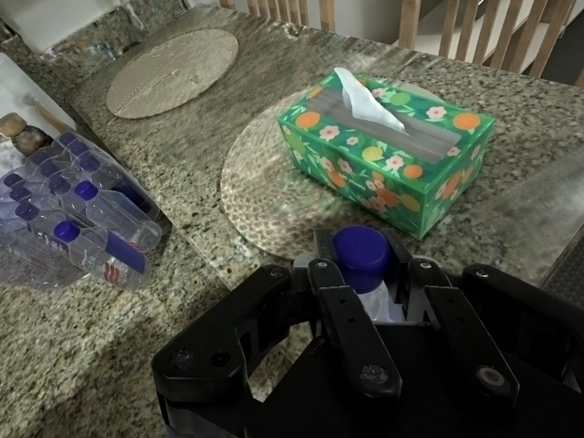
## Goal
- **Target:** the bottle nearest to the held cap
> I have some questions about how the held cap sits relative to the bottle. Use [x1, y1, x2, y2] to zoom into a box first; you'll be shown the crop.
[290, 240, 400, 350]
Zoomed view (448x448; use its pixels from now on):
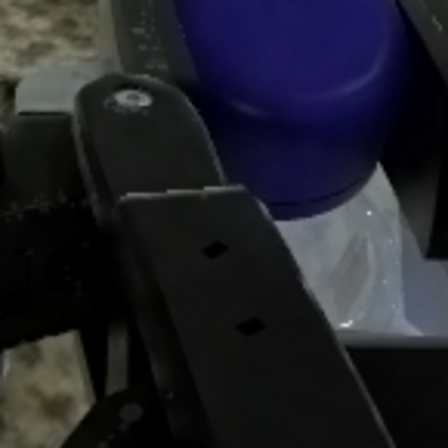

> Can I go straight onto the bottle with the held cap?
No. Tilt the held cap's top 15° to the left and 8° nearer to the camera, pivoting on its leading end. Move the held cap 2 mm to the left and 5 mm nearer to the camera. Then push it straight on.
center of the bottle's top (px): [277, 223]
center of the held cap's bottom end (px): [265, 120]
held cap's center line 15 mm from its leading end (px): [281, 47]
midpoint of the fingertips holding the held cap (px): [253, 24]
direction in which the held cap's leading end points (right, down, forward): [0.02, 0.70, 0.72]
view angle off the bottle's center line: 21°
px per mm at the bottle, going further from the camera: 7.0
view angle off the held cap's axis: 36°
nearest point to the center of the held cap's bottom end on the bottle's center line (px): [259, 158]
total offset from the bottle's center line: 5 mm
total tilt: 17°
